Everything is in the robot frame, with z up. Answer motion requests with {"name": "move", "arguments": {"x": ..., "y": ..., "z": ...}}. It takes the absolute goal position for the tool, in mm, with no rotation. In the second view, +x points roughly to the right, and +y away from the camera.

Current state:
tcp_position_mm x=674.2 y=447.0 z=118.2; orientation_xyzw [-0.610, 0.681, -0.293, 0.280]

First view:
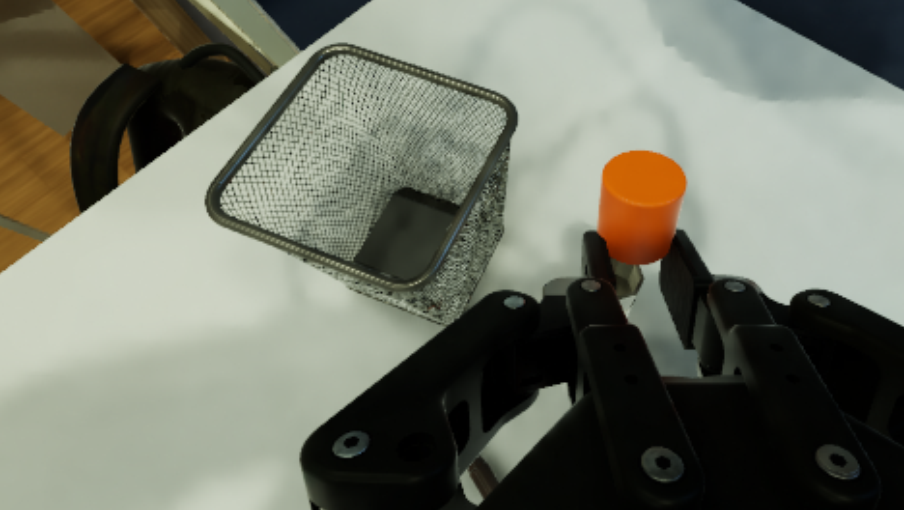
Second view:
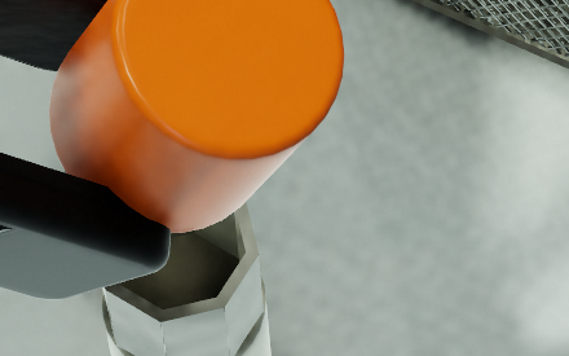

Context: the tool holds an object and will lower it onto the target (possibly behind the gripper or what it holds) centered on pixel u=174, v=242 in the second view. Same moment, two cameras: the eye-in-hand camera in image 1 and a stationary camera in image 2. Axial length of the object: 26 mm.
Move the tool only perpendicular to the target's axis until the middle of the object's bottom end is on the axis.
{"name": "move", "arguments": {"x": 674.4, "y": 447.1, "z": 118.2}}
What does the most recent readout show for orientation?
[-0.610, 0.681, -0.293, 0.280]
